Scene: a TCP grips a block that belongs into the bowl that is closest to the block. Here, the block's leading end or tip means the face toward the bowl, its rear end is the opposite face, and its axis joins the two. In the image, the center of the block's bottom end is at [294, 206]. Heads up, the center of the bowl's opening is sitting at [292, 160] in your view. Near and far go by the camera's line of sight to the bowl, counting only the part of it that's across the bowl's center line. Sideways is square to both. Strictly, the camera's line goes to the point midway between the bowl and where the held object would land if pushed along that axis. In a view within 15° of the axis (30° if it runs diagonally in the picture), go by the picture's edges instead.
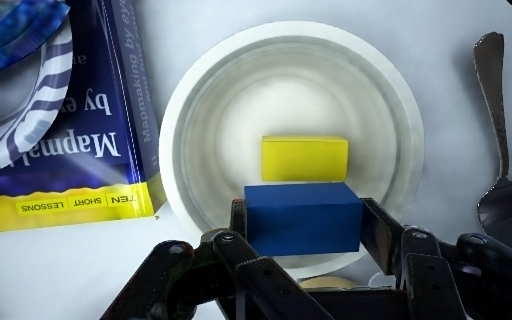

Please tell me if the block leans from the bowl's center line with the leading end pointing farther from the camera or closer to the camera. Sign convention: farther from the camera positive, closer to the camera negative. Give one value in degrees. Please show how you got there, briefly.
If it were straight, the block would be seen about 22° from end-on
It's seen about 27° from end-on
Its rear end leans 27 - 22 = 5° farther from the camera, so its leading end points closer to the camera
Answer: -5

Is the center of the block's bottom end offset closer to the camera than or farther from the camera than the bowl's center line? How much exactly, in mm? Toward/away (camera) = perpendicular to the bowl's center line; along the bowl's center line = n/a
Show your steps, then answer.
Leading end at [294, 206], bowl at [292, 160]
Gap along the axis ≈ 6.8 mm
Pushed straight in, it lands at [292, 202]
Its miss has a component of 38.5 px farther from the camera
Scale that way ≈ 1.61 px/mm
Offset = 38.5 / 1.61 = 23.9 mm
Answer: 23.9 mm farther

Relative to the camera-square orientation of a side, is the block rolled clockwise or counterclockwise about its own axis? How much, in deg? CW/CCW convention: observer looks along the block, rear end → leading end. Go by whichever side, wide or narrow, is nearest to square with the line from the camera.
23° clockwise

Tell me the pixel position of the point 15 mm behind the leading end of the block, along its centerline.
[299, 217]

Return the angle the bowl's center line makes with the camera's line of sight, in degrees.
14

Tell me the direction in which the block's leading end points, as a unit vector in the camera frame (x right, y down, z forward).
[-0.07, -0.29, 0.95]

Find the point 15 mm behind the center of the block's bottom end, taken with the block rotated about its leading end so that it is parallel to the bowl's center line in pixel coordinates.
[297, 215]

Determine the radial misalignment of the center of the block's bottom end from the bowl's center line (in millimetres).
26.0
